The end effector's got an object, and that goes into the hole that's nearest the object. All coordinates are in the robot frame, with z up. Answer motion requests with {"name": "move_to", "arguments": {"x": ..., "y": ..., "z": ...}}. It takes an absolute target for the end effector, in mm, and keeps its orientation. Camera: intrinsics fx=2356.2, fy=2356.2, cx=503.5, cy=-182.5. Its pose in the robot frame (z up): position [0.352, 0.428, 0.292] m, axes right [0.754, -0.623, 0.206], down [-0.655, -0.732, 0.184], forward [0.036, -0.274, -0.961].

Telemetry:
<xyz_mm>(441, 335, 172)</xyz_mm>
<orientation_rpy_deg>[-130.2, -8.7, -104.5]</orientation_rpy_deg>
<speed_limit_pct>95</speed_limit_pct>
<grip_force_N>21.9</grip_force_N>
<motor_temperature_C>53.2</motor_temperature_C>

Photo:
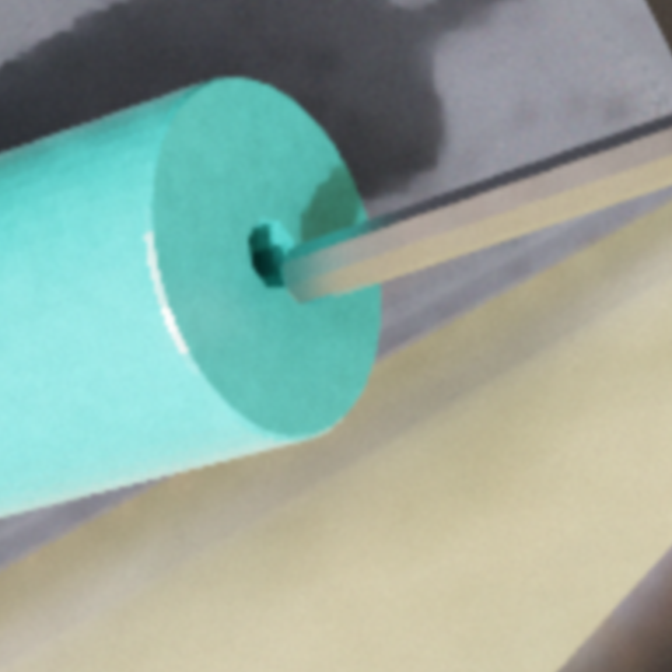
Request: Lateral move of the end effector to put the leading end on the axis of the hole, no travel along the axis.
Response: {"name": "move_to", "arguments": {"x": 443, "y": 336, "z": 170}}
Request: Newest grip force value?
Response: 21.9 N
